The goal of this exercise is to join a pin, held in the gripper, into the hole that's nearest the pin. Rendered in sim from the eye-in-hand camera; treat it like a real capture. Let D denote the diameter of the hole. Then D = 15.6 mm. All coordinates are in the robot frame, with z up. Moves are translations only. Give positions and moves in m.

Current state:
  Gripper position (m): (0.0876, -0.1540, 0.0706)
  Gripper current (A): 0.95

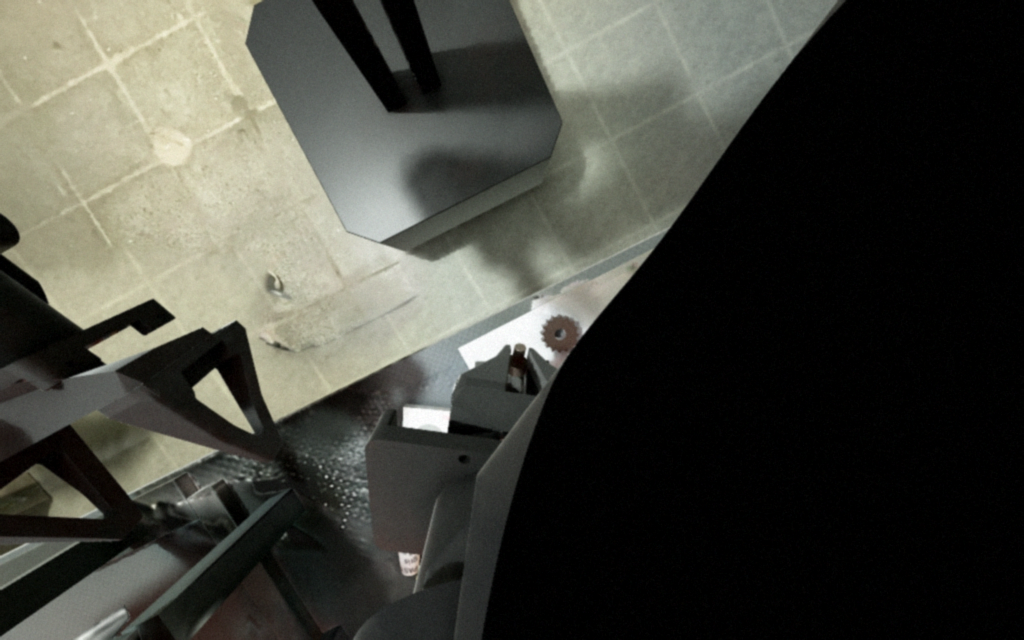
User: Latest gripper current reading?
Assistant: 0.95 A
